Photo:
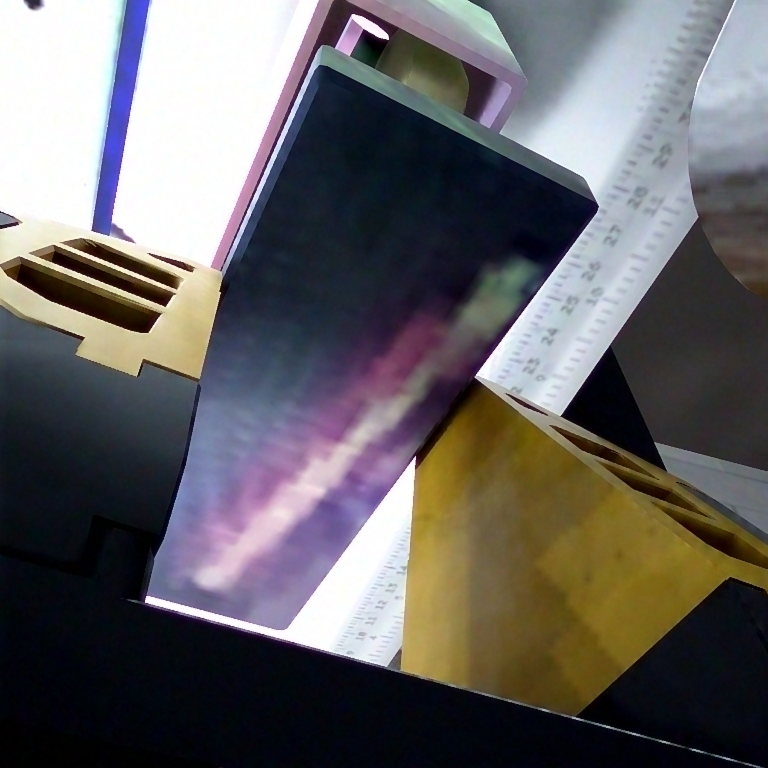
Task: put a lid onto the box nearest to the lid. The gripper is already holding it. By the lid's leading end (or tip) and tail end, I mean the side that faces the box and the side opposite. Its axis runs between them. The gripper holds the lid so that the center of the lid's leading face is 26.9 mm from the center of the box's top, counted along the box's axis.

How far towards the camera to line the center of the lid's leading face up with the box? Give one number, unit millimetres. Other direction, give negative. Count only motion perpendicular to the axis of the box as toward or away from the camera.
2.8
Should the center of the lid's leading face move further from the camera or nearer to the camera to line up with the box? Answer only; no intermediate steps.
Nearer
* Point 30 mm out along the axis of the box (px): (302, 396)
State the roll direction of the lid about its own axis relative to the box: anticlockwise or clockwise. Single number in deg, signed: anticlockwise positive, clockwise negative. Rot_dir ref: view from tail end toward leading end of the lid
-1
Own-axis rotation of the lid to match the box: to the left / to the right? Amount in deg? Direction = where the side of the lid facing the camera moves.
1 degree left
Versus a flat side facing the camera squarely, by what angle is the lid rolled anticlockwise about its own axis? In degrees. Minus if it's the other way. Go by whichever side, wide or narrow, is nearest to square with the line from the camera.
-19
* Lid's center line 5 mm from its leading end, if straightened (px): (299, 419)
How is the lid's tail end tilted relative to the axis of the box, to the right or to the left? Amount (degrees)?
2 degrees left
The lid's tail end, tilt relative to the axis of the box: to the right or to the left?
Left
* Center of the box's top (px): (307, 285)
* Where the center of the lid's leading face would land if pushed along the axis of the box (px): (305, 298)
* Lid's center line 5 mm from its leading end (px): (298, 419)
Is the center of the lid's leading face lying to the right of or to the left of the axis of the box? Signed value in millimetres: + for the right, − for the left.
-0.3
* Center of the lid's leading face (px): (300, 397)
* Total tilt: 2 degrees
